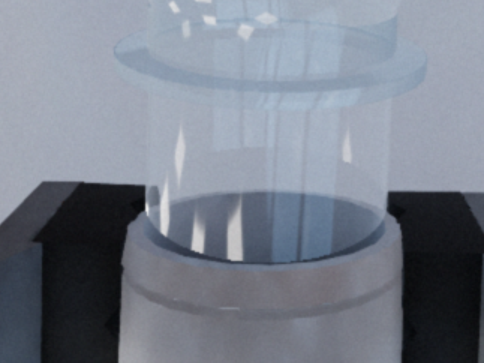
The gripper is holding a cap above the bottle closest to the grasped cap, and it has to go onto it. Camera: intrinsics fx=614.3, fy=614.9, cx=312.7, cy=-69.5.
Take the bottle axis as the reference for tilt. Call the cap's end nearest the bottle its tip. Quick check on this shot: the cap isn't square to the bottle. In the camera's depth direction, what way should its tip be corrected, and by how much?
Toward the camera, 12.7°

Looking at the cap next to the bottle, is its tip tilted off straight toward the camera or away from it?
Its tip is tilted off away from the camera.

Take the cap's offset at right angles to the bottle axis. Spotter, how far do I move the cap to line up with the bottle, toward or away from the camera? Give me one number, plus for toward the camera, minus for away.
+3 mm
